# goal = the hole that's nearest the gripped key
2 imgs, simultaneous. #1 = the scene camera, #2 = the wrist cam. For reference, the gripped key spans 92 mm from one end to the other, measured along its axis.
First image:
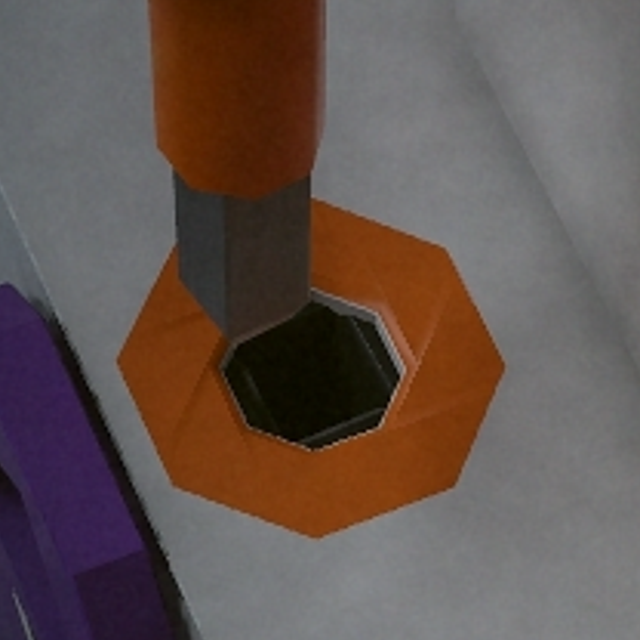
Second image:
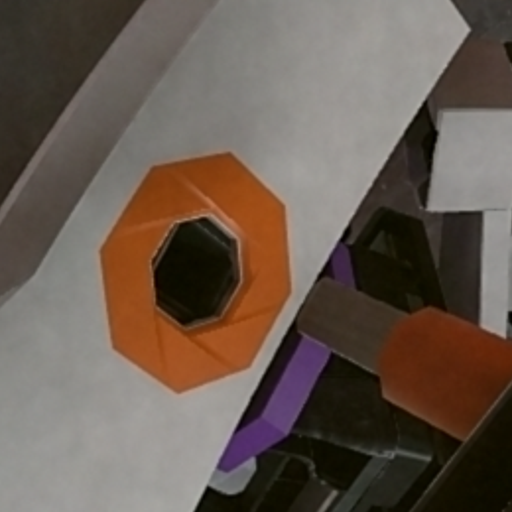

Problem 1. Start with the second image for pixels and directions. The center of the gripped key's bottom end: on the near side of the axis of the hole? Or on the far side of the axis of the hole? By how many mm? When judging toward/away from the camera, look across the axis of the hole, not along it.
Far side, 8 mm

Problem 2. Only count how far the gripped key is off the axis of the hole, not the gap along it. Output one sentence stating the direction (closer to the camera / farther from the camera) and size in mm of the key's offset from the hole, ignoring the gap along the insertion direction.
The key is 8 mm farther from the camera.

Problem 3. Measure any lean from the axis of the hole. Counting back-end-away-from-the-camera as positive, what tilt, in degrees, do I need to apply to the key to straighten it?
5 degrees

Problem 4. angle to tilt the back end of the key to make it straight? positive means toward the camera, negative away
-5°

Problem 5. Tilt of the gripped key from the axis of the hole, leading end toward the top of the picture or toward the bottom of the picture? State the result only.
Up

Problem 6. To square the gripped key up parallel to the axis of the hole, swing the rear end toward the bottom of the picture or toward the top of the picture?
Up

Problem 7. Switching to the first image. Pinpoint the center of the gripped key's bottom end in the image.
(245, 310)

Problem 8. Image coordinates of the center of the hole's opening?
(314, 363)

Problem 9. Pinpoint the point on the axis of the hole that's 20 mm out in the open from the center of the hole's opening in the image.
(326, 256)

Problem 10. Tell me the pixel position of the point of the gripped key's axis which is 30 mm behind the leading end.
(239, 70)

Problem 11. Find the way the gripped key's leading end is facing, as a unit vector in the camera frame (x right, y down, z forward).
[-0.18, 0.60, 0.78]

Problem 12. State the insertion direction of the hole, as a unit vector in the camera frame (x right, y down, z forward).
[-0.24, 0.46, 0.86]

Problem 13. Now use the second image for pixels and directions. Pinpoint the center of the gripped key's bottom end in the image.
(319, 309)

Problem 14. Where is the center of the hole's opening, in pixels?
(201, 272)

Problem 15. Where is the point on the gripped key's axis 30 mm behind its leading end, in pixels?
(461, 379)

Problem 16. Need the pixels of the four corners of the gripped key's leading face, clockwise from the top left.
(313, 276), (348, 296), (325, 341), (289, 322)

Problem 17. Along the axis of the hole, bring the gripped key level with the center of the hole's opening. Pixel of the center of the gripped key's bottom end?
(241, 292)

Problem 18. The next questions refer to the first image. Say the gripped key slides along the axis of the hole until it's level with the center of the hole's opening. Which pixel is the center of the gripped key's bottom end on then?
(238, 406)
